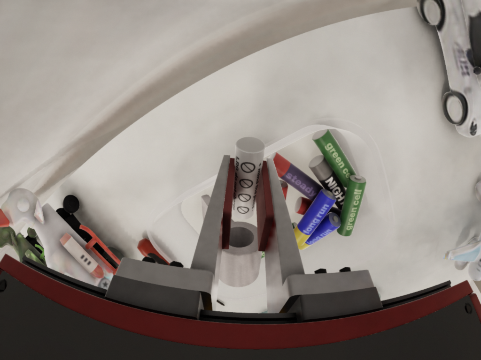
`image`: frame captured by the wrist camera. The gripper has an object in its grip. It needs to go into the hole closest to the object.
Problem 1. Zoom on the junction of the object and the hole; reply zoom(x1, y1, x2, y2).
zoom(170, 120, 320, 270)
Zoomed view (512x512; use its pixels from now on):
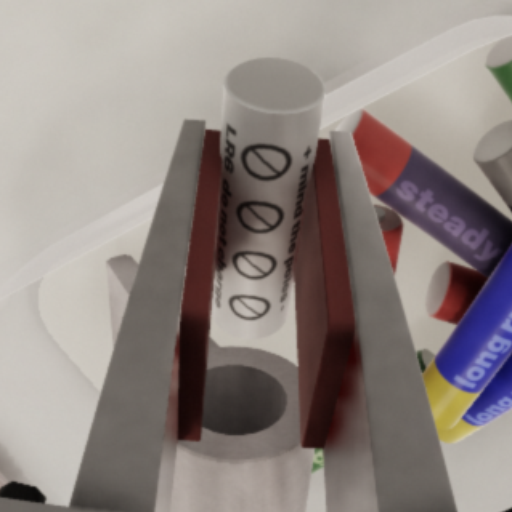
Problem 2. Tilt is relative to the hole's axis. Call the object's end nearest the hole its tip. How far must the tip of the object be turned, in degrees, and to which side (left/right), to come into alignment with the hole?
2 degrees, right
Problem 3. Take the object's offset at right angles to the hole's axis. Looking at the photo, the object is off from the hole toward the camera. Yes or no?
No
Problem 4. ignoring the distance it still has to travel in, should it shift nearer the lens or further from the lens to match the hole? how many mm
nearer the lens, 4.4 mm
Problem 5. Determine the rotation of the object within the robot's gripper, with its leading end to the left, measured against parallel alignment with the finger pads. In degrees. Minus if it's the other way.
0
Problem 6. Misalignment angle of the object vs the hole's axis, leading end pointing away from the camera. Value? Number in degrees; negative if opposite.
+14
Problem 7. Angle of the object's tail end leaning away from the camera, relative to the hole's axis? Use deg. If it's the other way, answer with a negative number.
-14
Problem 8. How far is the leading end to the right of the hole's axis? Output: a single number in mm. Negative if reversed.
+1.8
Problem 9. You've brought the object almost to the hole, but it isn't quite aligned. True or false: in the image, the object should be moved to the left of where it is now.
True
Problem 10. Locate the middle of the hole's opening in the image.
(235, 398)
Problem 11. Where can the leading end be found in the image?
(248, 316)
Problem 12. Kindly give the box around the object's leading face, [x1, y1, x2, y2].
[213, 290, 283, 344]
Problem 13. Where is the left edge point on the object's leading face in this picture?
(213, 314)
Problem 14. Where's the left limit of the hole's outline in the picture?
(182, 395)
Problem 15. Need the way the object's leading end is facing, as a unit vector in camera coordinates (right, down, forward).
[-0.07, 0.74, 0.67]
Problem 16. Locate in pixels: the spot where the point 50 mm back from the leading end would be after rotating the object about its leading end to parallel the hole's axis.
(260, 46)
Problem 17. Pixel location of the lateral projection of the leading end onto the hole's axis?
(237, 330)
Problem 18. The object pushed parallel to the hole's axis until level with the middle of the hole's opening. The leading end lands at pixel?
(245, 383)
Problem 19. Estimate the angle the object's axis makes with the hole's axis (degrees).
15°
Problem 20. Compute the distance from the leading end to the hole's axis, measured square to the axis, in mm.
4.7 mm
